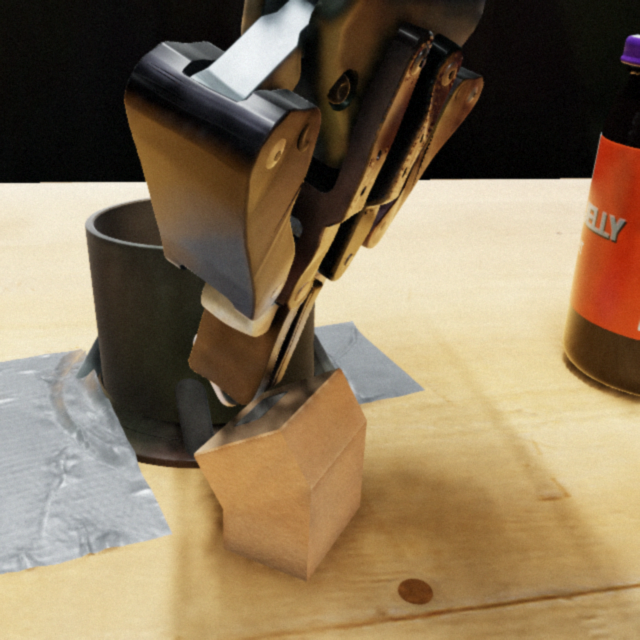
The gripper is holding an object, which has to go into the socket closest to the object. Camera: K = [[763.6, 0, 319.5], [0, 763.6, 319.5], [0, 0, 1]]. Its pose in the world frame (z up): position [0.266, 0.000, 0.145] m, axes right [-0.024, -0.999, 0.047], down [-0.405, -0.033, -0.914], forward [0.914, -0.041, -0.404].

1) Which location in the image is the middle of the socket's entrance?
(261, 408)
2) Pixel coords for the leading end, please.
(239, 403)
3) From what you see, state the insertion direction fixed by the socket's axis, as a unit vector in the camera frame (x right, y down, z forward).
[0.44, 0.88, 0.16]
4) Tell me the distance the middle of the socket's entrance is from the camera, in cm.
21.7 cm
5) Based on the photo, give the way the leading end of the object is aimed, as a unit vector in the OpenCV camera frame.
[0.43, 0.90, 0.11]
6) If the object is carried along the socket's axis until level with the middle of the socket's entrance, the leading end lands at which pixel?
(242, 408)
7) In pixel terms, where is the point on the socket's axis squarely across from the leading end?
(258, 402)
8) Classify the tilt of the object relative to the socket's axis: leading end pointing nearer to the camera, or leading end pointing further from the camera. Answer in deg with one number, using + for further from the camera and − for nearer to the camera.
-3
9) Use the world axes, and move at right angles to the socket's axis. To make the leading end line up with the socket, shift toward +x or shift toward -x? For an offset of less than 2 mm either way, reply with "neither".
-x
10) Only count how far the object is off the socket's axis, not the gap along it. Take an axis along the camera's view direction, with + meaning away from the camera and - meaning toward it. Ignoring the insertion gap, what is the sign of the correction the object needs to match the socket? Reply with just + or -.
-
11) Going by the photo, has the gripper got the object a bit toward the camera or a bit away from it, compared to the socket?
A bit away from the camera, 11.5 mm.
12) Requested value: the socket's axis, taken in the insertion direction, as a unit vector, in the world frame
[-0.22, -0.48, -0.85]
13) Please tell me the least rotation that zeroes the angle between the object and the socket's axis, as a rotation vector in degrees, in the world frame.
[-1, -3, 2]
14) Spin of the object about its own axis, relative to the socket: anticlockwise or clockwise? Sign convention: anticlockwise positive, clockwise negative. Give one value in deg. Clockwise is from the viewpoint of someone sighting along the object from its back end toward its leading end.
-13
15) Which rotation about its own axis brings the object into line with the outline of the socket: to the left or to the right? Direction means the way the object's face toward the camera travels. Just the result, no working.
right
